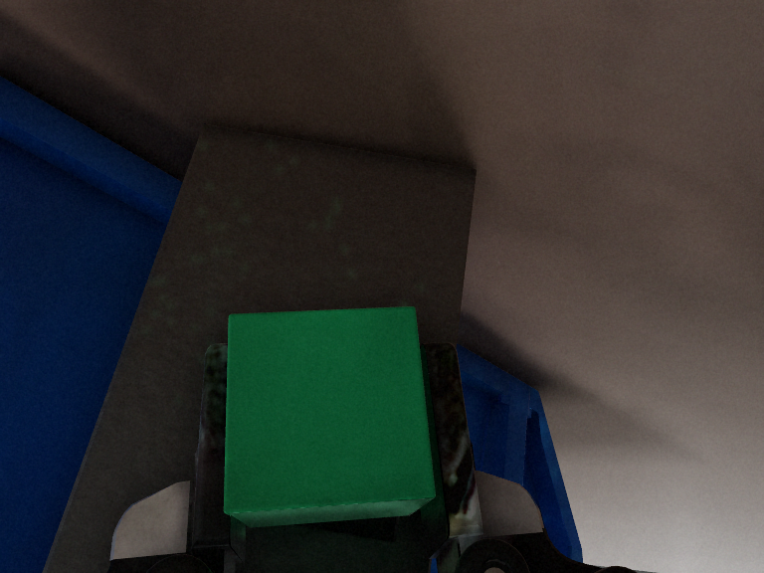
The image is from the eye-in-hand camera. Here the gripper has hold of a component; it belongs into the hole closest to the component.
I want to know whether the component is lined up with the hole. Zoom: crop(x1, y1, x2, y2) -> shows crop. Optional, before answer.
crop(50, 173, 450, 573)
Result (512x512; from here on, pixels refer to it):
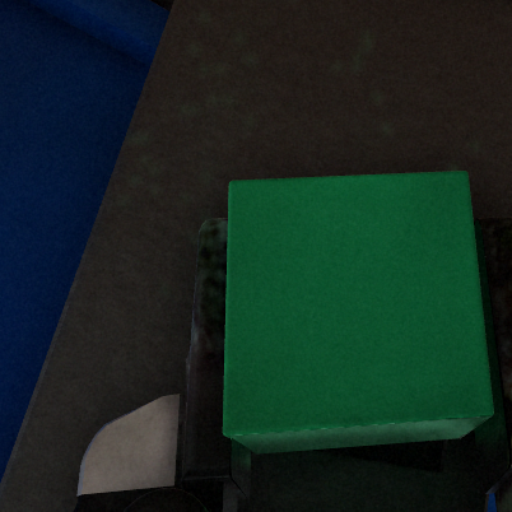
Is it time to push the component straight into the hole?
No. Twist the component 14° clockwise, as seen from its back end. Then push it straight in.
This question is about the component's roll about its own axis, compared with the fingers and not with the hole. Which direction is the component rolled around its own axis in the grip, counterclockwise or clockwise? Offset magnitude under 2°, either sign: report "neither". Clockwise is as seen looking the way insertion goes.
neither
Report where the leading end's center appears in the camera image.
[355, 341]
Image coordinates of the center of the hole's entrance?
[354, 341]
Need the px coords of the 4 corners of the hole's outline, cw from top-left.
[275, 224], [473, 258], [443, 473], [221, 434]
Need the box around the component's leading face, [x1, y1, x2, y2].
[254, 241, 463, 454]
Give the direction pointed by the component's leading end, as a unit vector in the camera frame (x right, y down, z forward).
[-0.08, 0.42, 0.91]
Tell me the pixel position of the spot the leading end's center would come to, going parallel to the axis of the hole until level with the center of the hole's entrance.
[355, 341]
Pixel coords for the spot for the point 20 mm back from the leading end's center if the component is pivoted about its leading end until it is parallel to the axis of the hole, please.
[353, 315]
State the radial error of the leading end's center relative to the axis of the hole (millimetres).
0.3
